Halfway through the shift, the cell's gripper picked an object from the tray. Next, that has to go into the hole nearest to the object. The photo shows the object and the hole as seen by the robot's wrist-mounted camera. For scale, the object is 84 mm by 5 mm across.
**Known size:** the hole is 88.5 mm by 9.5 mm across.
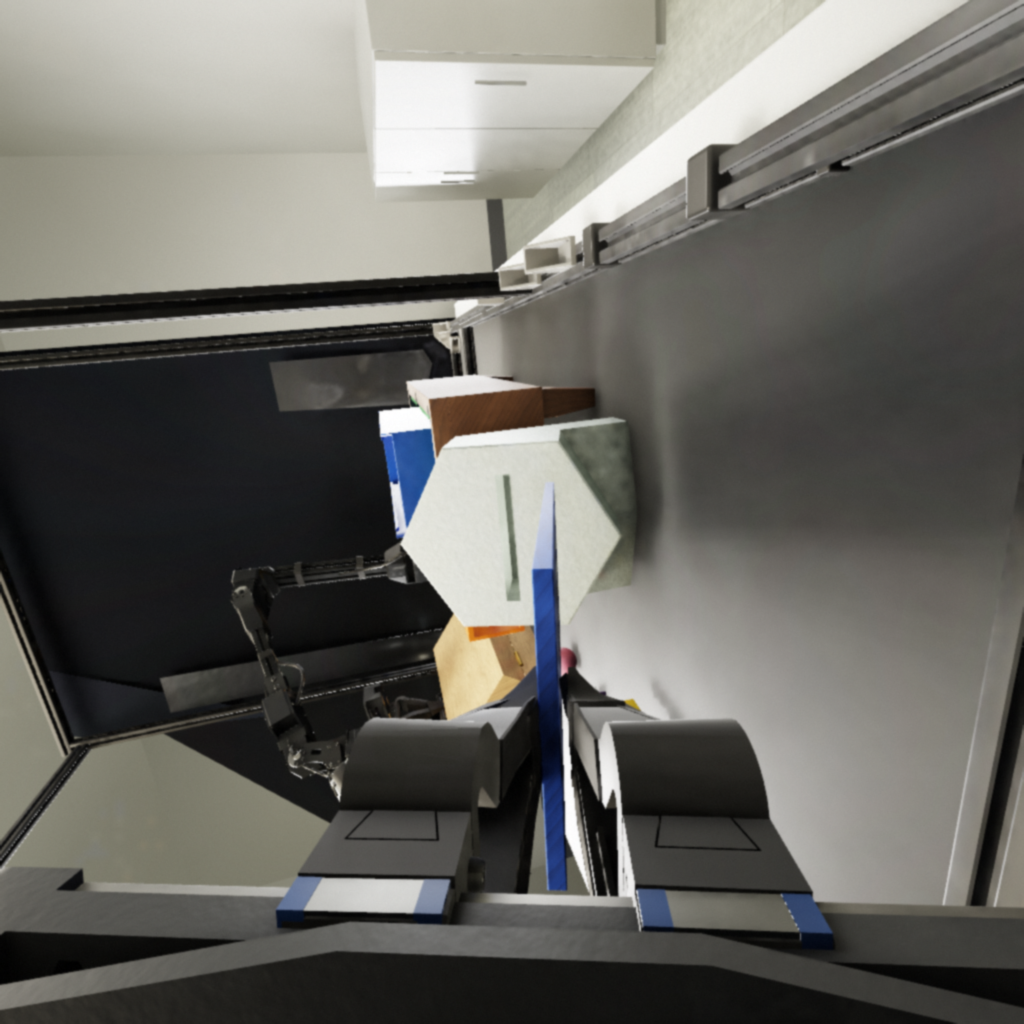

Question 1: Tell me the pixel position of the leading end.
[552, 551]
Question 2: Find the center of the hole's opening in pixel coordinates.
[508, 540]
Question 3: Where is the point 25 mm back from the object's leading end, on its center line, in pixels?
[552, 562]
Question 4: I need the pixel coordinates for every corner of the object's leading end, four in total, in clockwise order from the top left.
[545, 482], [554, 481], [559, 618], [551, 618]
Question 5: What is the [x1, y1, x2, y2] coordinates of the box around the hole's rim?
[494, 474, 520, 601]
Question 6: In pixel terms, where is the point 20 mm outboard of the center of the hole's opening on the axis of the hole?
[504, 551]
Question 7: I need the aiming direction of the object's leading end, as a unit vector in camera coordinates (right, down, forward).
[0.08, -0.16, 0.98]
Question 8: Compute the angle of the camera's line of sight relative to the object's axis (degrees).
13
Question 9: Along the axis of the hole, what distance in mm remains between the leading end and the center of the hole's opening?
25 mm
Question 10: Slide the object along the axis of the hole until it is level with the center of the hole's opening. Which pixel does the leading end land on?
[554, 536]
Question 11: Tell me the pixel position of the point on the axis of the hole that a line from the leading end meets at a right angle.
[503, 555]
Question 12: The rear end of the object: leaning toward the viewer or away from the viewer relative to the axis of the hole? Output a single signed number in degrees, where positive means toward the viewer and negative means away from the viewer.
9
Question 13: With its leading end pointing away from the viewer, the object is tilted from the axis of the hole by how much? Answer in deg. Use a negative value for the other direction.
9
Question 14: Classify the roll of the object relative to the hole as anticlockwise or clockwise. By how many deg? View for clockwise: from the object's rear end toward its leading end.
1° clockwise
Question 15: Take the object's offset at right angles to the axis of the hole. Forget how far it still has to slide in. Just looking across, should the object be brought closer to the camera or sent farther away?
farther away
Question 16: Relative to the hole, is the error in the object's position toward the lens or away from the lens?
Toward the lens
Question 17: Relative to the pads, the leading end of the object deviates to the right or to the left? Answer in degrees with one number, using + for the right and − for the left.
0
